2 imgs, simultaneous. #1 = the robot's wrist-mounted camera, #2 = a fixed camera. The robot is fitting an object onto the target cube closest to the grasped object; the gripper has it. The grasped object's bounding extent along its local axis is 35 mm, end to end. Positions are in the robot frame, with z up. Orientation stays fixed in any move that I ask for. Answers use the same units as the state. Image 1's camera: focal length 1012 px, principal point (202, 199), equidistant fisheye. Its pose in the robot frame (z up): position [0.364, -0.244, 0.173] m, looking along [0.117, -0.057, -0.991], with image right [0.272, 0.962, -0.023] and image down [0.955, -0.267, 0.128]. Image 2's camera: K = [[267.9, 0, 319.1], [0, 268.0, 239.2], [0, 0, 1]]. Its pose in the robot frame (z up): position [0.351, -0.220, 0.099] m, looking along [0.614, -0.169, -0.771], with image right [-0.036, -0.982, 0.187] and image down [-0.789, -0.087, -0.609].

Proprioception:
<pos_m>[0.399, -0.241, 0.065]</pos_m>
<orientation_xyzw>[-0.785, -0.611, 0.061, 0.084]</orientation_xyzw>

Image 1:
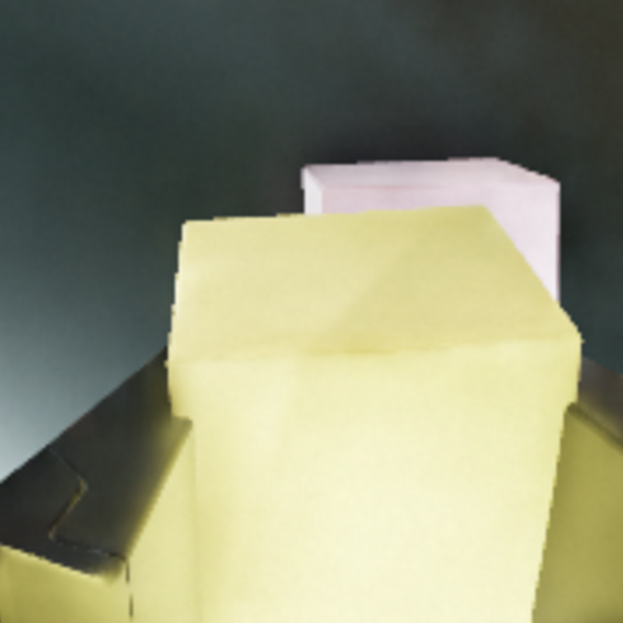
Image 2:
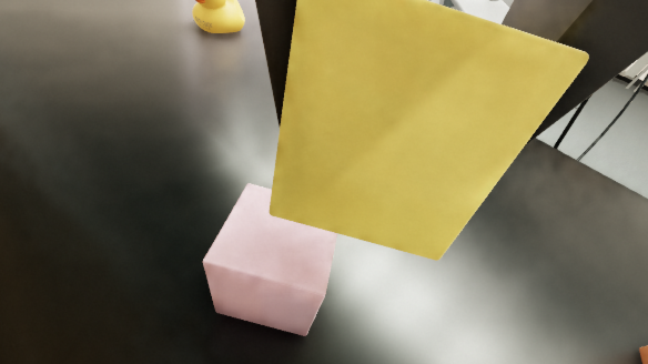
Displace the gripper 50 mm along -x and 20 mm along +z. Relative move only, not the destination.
[-0.050, 0.000, 0.020]
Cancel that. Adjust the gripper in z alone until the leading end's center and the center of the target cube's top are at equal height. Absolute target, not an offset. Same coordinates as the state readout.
[0.399, -0.241, 0.043]
